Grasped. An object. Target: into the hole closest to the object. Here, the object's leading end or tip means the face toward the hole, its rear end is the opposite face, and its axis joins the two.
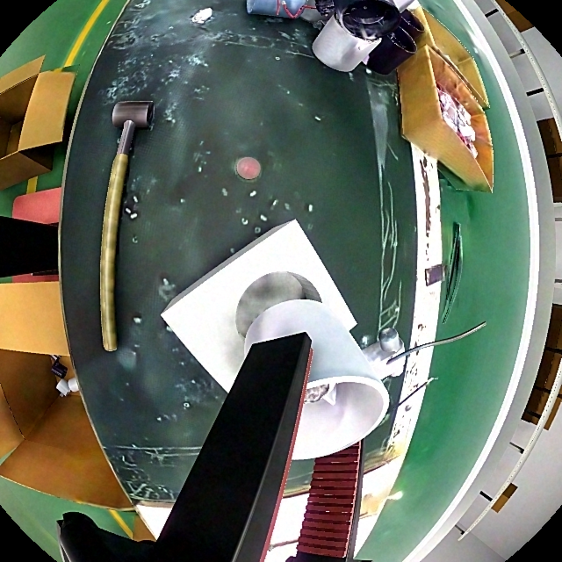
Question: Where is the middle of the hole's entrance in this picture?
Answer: [281, 317]
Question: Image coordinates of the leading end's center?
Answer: [295, 343]
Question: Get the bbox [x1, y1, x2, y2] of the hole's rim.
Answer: [235, 271, 322, 359]
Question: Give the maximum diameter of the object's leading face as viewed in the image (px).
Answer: 101
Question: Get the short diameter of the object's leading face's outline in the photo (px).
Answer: 78
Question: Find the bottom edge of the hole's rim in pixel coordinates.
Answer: [281, 359]
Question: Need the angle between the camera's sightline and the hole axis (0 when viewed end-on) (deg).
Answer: 22
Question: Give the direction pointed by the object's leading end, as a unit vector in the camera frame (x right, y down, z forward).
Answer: [-0.14, -0.39, 0.91]
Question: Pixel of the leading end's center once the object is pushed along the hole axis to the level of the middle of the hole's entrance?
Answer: [283, 332]
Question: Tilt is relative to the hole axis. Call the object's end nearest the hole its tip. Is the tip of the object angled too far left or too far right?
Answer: Too far right
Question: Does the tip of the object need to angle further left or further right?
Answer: Further left
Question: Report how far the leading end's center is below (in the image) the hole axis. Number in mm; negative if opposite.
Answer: 10
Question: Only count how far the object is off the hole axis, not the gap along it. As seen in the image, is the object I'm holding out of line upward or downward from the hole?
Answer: downward
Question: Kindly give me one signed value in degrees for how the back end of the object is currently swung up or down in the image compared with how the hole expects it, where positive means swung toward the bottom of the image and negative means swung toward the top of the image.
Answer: +17°
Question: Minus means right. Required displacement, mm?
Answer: 1 mm
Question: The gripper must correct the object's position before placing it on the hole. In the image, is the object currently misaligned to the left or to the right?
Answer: To the right
